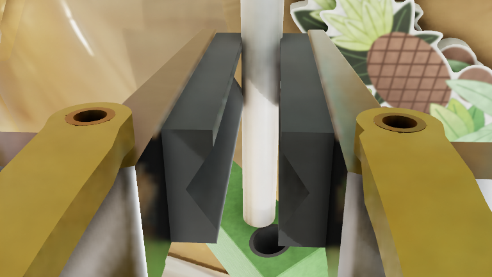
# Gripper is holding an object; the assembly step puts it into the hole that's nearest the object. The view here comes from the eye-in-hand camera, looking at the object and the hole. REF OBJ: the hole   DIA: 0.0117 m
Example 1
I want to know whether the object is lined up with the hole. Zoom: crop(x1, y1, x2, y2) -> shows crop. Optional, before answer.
crop(160, 70, 350, 260)
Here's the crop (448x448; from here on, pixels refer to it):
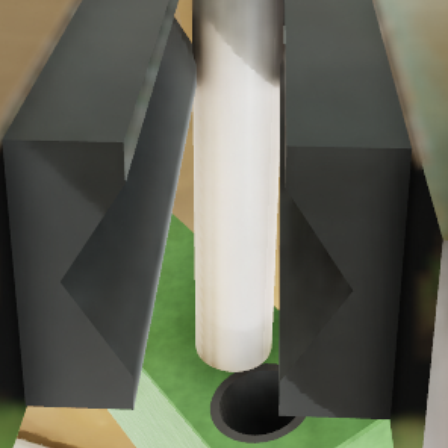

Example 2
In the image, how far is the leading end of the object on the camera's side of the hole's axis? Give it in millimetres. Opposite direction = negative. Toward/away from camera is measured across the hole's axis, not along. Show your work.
Leading end at [233, 347], hole at [260, 401]
Gap along the axis ≈ 1.6 mm
Pushed straight in, it lands at [235, 355]
Its miss has a component of 51.1 px farther from the camera
Scale that way ≈ 5.1 px/mm
Offset = 51.1 / 5.1 = 10.0 mm
Final answer: -10.0

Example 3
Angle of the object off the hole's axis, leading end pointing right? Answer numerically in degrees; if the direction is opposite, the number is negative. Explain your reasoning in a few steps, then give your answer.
Leading end at [233, 347]
50 mm back along its center line: [238, 42]
If it were straight, that would be at [152, 53]
The difference has a component of 85.9 px right
At about 8.34 px/mm, that's 85.9 / 8.34 = 10.3 mm
Its back end leans asin(10.3 / 50) = 12° that way, so its leading end points left
Final answer: -12
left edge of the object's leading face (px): [196, 352]
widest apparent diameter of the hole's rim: 85 px
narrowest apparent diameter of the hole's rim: 63 px
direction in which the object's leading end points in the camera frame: [0.00, 0.83, 0.56]
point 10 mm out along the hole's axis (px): [247, 351]
